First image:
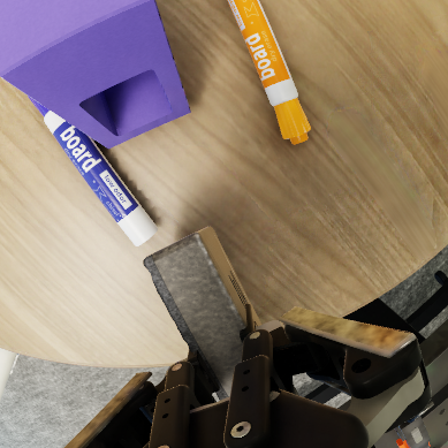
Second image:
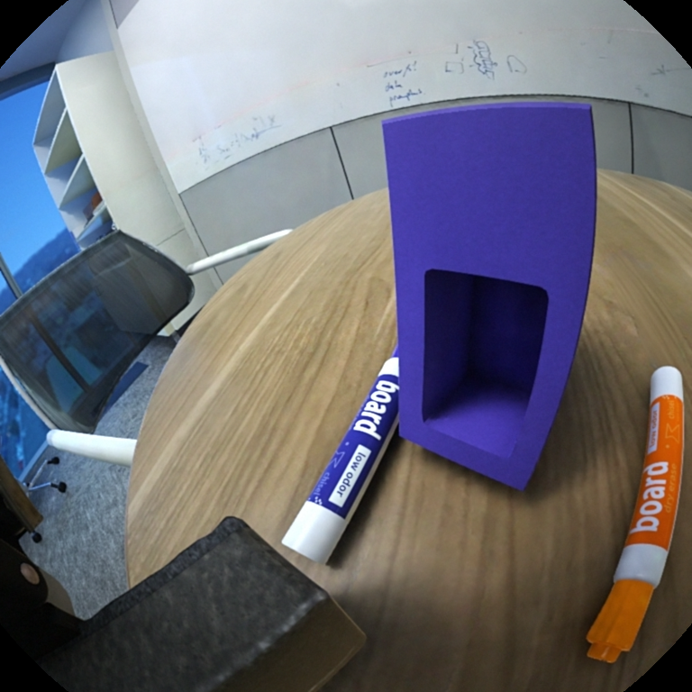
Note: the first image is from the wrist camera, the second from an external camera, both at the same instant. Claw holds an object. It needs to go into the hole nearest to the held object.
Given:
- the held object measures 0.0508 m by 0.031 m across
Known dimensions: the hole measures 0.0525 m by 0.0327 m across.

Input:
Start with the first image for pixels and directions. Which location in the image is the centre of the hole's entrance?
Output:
(132, 107)

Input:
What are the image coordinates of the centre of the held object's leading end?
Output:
(179, 239)

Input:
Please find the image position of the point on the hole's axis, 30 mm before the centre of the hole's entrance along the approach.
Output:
(155, 168)

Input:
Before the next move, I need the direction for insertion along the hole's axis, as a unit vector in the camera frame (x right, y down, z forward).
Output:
[-0.39, -0.92, 0.06]

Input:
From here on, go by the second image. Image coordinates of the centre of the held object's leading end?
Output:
(310, 588)

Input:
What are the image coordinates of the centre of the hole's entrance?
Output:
(475, 372)

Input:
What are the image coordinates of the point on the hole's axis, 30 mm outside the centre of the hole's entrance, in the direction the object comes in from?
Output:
(415, 441)

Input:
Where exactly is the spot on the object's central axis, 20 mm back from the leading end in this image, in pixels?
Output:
(254, 639)

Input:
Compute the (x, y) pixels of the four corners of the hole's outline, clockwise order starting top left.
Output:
(423, 267), (551, 289), (510, 460), (421, 423)

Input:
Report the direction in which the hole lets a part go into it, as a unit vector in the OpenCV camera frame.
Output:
[0.68, -0.40, 0.61]

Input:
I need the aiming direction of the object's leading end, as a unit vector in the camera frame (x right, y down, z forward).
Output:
[0.64, -0.44, 0.64]

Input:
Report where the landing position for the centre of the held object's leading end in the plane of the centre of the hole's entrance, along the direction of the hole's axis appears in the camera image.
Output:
(443, 450)

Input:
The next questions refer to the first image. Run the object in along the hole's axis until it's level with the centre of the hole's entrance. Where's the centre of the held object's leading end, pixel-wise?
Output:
(137, 133)

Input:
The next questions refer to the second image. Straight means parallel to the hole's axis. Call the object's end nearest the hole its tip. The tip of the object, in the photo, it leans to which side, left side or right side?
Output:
left

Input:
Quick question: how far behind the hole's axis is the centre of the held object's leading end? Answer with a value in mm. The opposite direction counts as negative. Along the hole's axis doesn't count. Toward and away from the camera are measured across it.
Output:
34

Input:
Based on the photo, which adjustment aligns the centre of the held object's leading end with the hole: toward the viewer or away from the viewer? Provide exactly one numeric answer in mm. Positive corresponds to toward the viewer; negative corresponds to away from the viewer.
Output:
34

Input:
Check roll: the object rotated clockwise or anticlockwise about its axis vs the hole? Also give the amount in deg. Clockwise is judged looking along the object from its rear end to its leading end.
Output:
5 degrees anticlockwise
